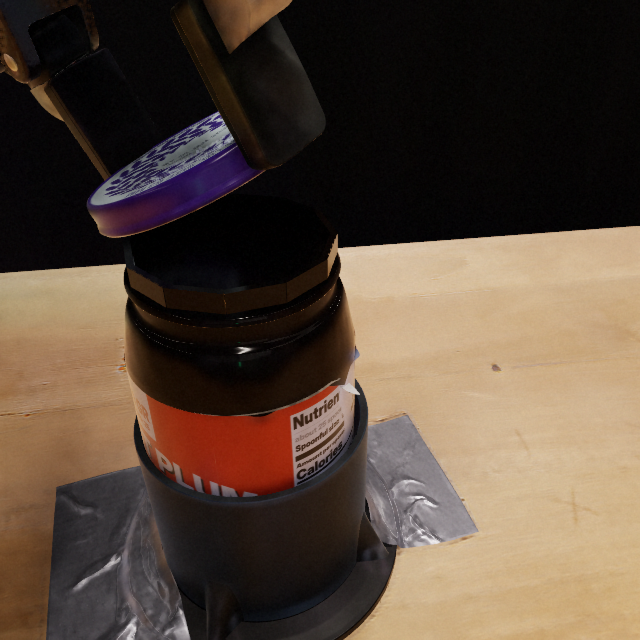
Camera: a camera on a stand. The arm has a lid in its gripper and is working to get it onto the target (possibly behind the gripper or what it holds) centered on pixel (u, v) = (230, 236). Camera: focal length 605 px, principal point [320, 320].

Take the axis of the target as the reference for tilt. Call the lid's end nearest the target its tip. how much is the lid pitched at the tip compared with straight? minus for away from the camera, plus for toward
+8°
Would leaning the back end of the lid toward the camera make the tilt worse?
No
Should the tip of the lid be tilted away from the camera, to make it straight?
Yes
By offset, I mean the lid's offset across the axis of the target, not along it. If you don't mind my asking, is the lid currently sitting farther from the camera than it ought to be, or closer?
farther
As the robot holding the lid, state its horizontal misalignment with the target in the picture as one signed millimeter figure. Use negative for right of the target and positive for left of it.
+3.9 mm
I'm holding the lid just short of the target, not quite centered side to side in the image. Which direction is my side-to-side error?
Leftward.
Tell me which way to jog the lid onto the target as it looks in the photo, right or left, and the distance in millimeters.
Right, 3.9 millimeters
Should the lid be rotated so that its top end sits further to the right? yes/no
yes
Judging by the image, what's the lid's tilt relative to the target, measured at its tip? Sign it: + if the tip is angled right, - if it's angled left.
23°
